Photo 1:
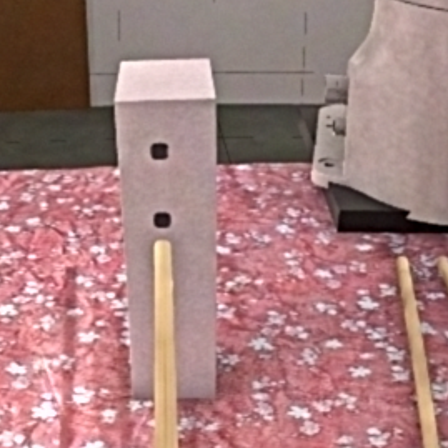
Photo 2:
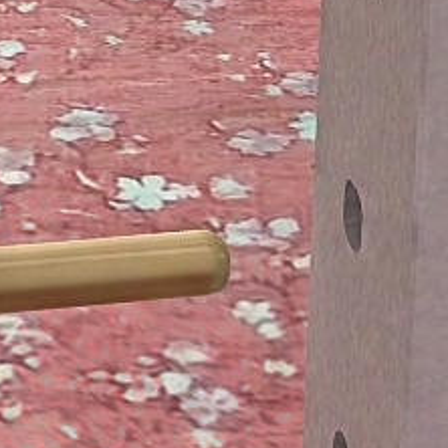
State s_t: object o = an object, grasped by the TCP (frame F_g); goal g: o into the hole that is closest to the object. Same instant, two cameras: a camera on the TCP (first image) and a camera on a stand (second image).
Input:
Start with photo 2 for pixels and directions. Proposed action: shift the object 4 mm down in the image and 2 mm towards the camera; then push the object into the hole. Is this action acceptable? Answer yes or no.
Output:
No. That move goes the wrong way. Shift the object 4 mm up in the image and 2 mm towards the camera. Then slide it straight in.
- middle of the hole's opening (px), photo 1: (162, 220)
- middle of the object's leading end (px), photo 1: (162, 245)
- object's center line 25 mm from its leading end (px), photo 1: (163, 275)
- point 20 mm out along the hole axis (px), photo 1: (162, 242)
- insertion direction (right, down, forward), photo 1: [0.09, -0.54, 0.84]
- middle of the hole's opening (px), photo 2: (352, 216)
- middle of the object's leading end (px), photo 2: (228, 260)
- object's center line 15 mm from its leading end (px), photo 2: (99, 271)
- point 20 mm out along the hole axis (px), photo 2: (181, 230)
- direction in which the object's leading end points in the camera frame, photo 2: [0.94, -0.09, 0.33]
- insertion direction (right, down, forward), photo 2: [0.95, -0.08, 0.31]
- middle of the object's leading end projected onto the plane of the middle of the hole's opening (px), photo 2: (351, 250)
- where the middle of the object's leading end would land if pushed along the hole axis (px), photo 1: (162, 229)
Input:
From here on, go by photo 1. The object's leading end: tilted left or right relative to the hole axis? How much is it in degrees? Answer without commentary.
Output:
1 deg left
